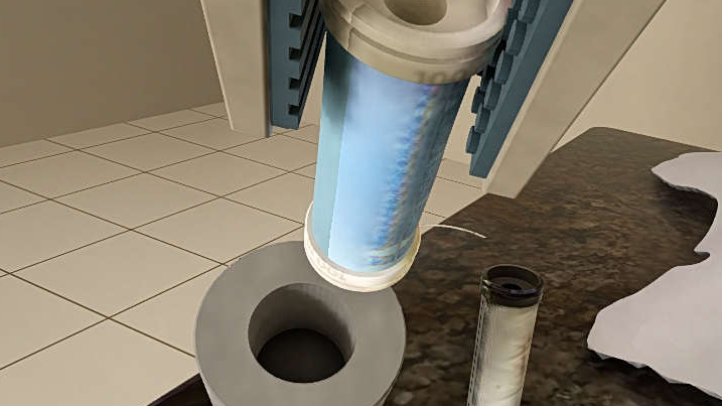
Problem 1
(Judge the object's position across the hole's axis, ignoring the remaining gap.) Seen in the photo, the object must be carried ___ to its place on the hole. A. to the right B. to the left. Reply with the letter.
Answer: B
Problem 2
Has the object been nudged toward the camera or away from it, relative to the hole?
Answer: Away from it
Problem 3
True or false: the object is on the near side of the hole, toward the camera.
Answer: False
